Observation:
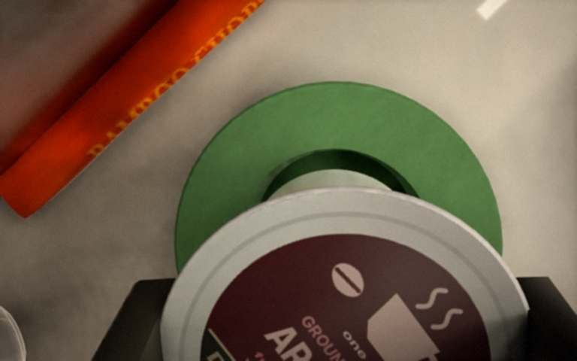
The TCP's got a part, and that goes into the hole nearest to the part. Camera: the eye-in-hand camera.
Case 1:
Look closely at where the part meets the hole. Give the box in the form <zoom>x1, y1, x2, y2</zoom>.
<zoom>140, 31, 470, 361</zoom>
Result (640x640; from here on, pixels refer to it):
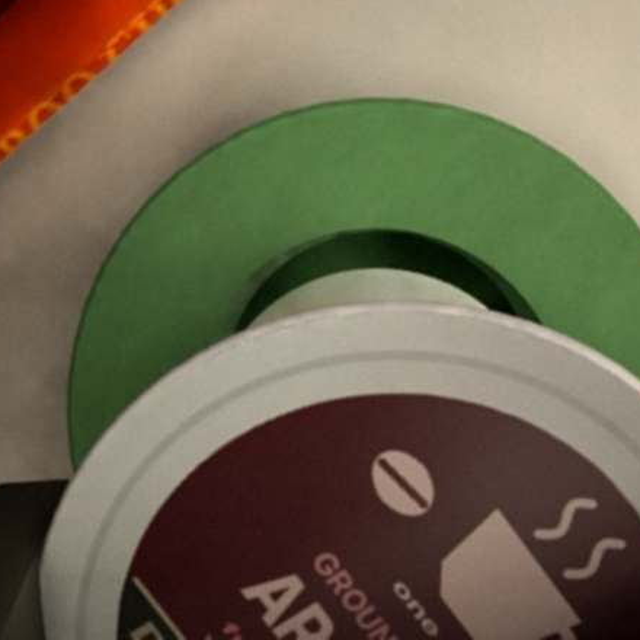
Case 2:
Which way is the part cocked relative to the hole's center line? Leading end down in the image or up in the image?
Up
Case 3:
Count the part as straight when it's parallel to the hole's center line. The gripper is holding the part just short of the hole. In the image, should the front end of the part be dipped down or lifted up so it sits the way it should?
down
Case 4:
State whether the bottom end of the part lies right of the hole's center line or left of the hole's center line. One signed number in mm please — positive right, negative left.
0.1
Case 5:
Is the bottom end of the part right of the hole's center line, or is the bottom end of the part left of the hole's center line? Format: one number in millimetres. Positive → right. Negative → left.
0.1
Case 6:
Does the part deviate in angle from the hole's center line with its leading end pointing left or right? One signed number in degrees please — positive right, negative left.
-3
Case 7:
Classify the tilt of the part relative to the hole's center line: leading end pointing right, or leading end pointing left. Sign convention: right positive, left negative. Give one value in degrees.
-3
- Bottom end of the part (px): (375, 424)
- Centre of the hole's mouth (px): (374, 417)
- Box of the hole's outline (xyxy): [188, 228, 568, 604]
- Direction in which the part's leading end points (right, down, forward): [0.05, -0.24, 0.97]
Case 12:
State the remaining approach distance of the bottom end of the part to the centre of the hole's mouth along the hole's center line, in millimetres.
Hard to tell from nearly end-on: probably 1 to 14 mm. A side view would settle it.
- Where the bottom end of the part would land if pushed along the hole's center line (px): (375, 418)
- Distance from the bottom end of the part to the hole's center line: 0.1 mm
